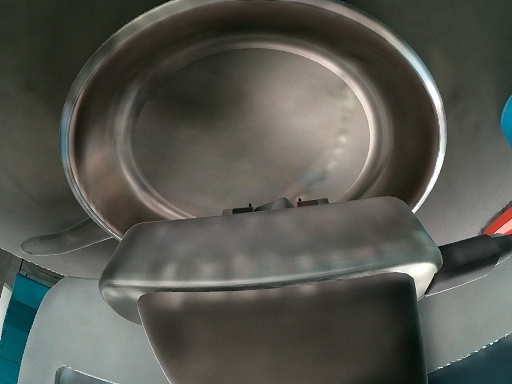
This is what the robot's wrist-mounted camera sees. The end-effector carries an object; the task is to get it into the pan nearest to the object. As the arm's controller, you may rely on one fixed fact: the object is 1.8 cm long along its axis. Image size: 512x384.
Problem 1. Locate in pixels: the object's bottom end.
(276, 208)
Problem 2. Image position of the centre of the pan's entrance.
(255, 211)
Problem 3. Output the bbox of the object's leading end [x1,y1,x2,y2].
[252, 193, 299, 221]
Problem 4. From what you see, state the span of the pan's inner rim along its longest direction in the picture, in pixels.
371 px
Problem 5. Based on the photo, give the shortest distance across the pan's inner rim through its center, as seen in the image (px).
270 px
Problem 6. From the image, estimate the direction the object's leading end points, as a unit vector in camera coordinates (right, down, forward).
[-0.03, -0.78, 0.62]
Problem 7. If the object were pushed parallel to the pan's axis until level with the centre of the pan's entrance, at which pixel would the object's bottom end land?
(274, 187)
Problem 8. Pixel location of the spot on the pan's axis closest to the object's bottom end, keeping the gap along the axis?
(256, 231)
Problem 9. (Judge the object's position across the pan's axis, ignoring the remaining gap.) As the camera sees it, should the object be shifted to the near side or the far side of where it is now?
the far side
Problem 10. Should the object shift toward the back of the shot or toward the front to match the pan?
Toward the back
